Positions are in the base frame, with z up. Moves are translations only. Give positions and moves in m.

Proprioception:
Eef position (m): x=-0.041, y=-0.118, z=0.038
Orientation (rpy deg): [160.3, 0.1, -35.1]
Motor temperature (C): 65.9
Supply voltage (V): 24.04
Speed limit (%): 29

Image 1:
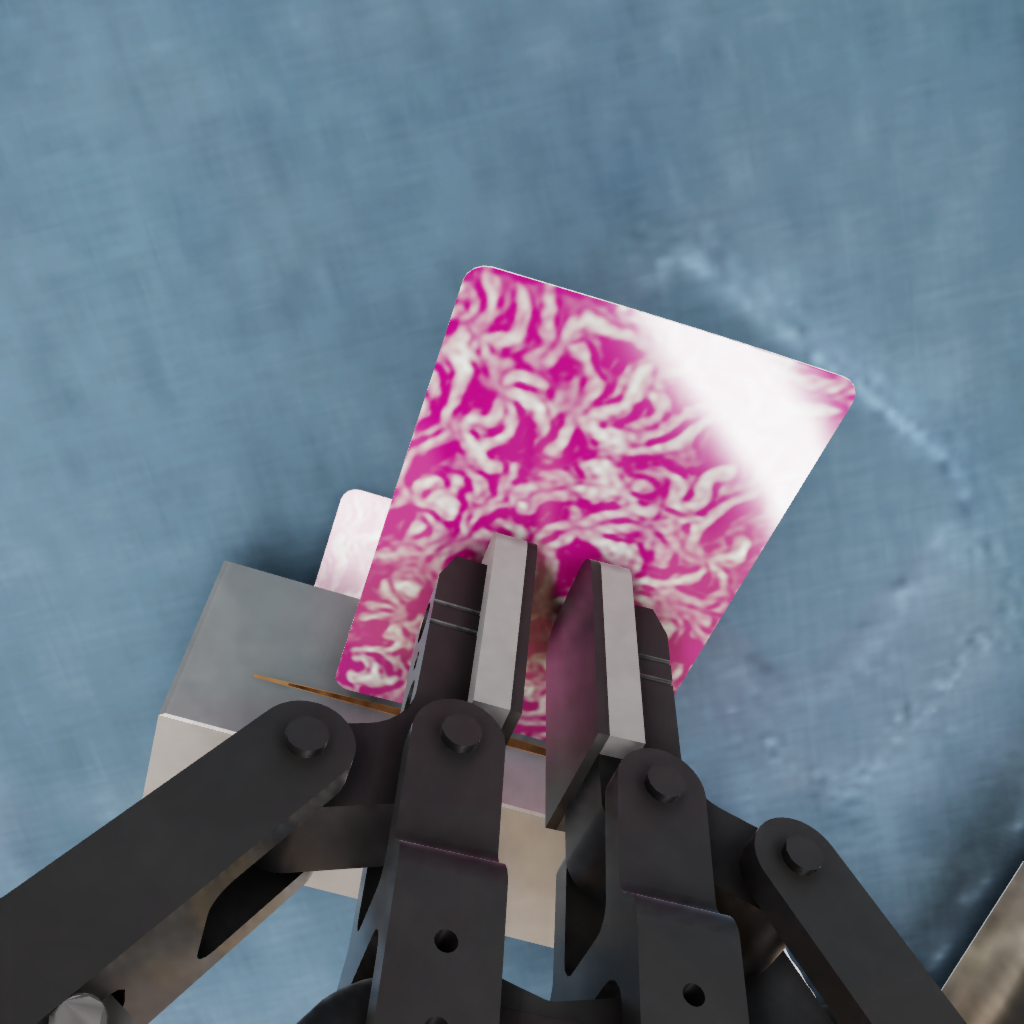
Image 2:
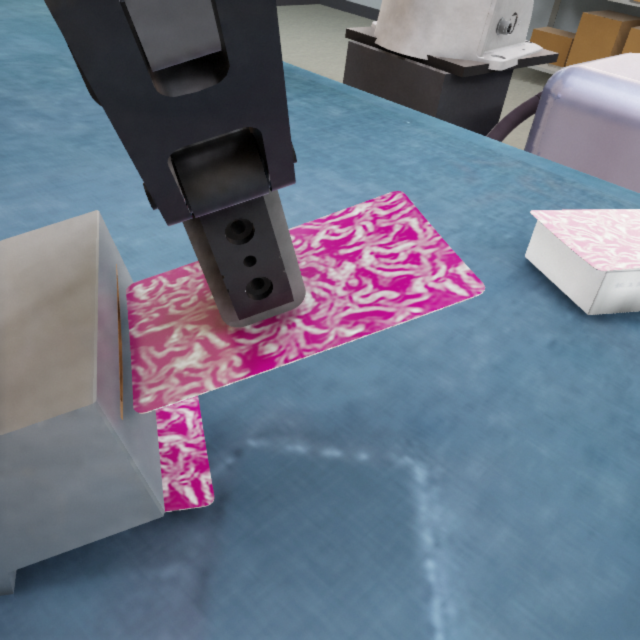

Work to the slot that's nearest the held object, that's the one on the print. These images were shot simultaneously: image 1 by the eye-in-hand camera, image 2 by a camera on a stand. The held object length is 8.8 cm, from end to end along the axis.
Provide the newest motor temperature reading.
65.9 C
